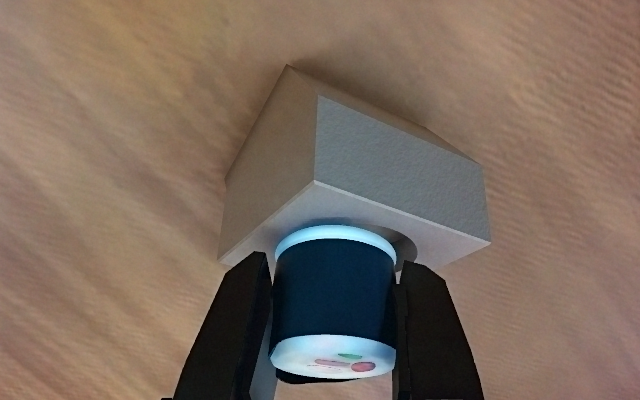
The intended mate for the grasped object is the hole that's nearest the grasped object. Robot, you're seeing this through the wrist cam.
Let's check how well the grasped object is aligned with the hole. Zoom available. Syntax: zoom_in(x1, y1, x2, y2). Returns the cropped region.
zoom_in(150, 60, 490, 400)
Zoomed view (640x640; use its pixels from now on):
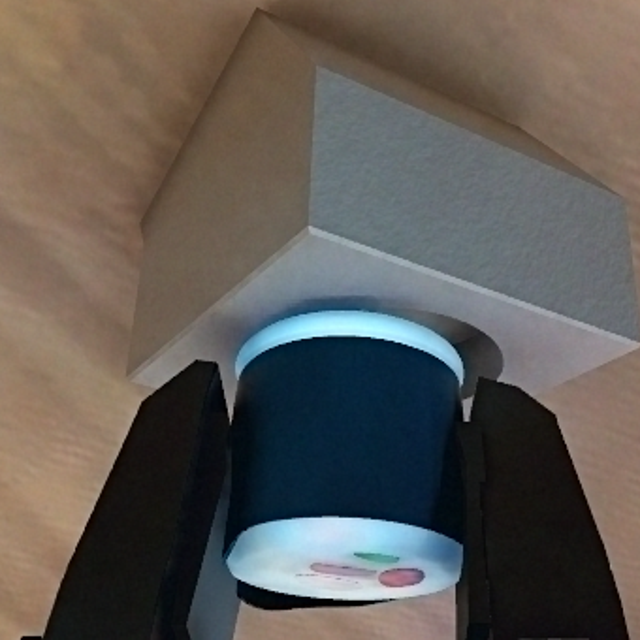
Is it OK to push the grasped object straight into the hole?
Not yet. Shift the grasped object 6 mm right and 7 mm farther from the camera. Then slide it straight in.
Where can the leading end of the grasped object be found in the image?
(350, 360)
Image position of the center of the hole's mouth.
(389, 364)
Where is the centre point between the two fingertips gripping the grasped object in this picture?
(347, 421)
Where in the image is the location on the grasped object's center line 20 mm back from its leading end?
(346, 499)
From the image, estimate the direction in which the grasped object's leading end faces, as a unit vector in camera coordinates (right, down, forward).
[0.04, -0.87, 0.49]
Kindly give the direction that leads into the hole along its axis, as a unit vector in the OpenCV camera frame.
[0.04, -0.87, 0.49]
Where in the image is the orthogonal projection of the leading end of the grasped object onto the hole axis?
(389, 380)
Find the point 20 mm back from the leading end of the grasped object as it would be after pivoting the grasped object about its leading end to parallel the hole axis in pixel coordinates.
(346, 499)
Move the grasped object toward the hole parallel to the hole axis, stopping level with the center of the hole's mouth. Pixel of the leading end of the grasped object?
(350, 344)
